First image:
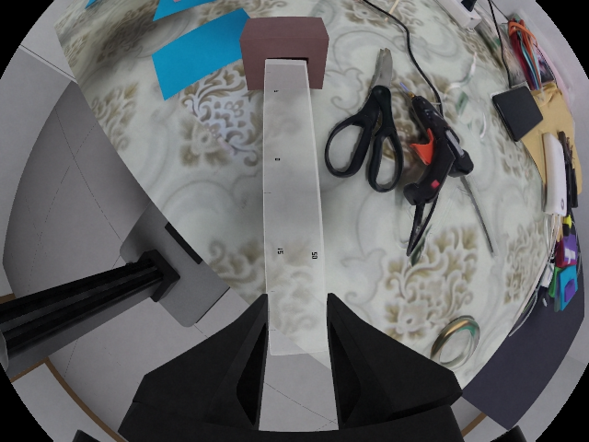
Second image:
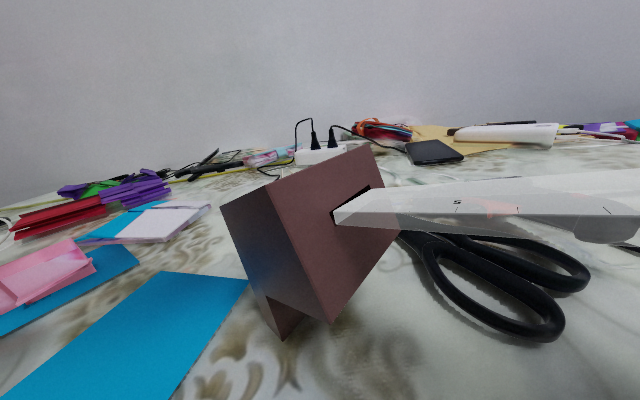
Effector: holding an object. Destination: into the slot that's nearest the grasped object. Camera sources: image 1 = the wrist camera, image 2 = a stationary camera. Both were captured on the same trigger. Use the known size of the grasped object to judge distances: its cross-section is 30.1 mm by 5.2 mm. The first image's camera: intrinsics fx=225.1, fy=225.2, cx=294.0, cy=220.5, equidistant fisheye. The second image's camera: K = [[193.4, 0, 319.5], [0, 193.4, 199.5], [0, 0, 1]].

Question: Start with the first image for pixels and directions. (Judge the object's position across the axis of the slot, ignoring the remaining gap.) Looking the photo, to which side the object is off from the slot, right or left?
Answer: Left

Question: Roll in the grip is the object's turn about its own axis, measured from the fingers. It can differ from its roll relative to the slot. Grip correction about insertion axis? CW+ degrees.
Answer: -7°

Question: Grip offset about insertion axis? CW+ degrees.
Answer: +7°

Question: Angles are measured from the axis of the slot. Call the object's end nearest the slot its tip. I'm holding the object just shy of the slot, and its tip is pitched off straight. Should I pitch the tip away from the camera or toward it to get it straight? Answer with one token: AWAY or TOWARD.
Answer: AWAY

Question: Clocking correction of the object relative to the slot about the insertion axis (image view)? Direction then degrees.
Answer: CCW 5 deg
